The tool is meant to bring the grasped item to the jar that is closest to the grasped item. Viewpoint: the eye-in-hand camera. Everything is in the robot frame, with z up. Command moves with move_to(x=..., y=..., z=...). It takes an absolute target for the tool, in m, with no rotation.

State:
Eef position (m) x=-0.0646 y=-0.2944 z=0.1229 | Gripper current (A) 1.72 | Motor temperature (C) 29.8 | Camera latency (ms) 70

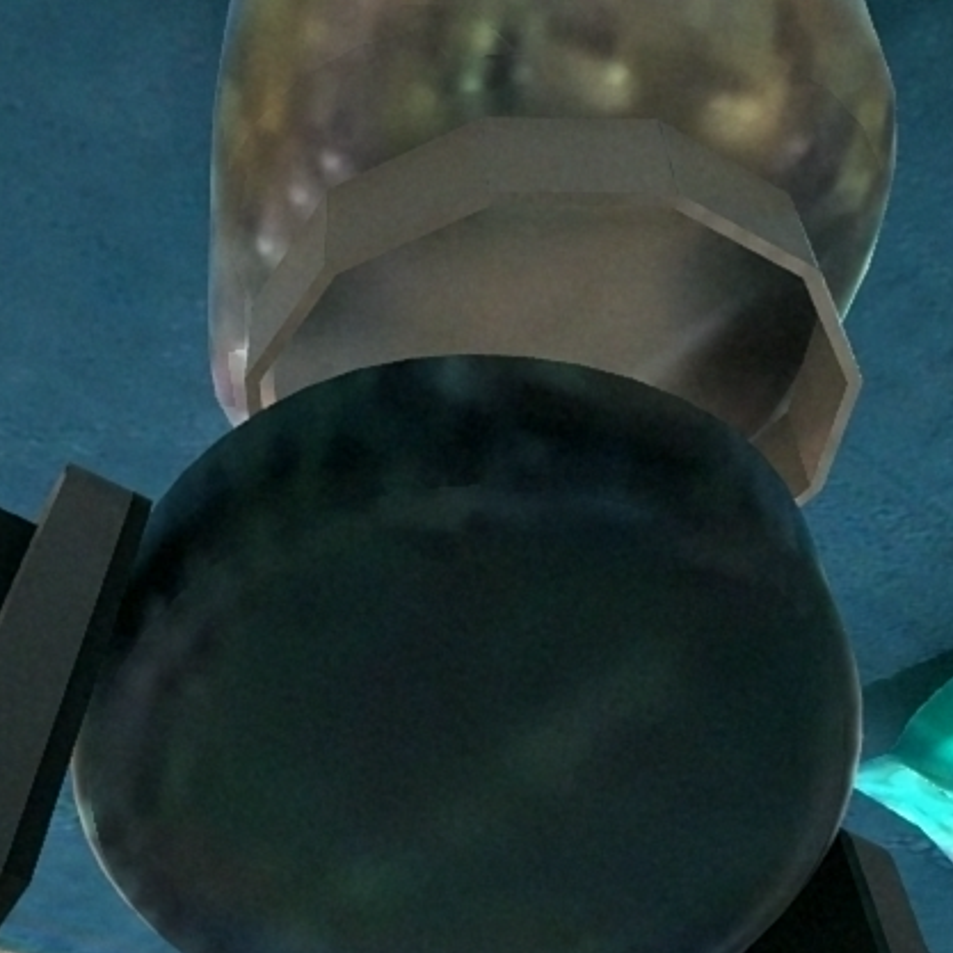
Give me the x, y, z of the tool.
x=-0.0646 y=-0.2944 z=0.1229
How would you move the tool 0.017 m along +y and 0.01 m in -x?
move_to(x=-0.0746, y=-0.2774, z=0.1229)
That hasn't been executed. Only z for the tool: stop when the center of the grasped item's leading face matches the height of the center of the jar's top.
move_to(x=-0.0646, y=-0.2944, z=0.0989)
